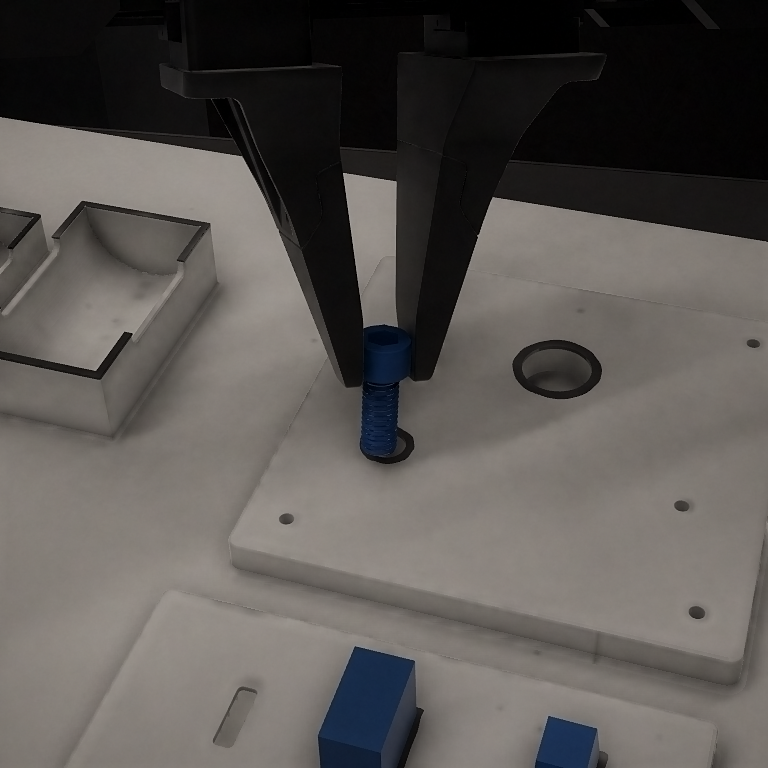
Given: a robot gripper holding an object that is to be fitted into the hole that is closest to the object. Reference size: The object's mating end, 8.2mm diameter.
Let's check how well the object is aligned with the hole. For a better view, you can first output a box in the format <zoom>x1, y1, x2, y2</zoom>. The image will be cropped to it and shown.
<zoom>300, 340, 480, 520</zoom>
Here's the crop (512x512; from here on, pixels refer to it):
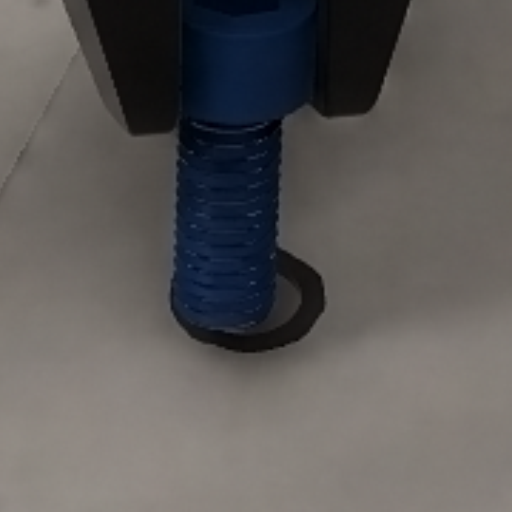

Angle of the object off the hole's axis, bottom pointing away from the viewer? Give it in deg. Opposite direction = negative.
-11

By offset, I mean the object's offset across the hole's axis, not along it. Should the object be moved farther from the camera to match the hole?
Yes

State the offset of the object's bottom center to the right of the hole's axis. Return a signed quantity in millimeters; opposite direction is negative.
-1.9

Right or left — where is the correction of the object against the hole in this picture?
Right
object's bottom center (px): (223, 306)
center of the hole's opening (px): (247, 296)
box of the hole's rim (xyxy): [194, 260, 301, 334]
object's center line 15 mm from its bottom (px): (230, 146)
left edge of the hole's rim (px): (193, 298)
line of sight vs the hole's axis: 46°
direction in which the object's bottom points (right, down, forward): [-0.04, 0.86, 0.50]
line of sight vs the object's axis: 57°
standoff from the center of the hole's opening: 3.7 mm
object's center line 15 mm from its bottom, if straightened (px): (219, 168)
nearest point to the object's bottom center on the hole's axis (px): (246, 263)
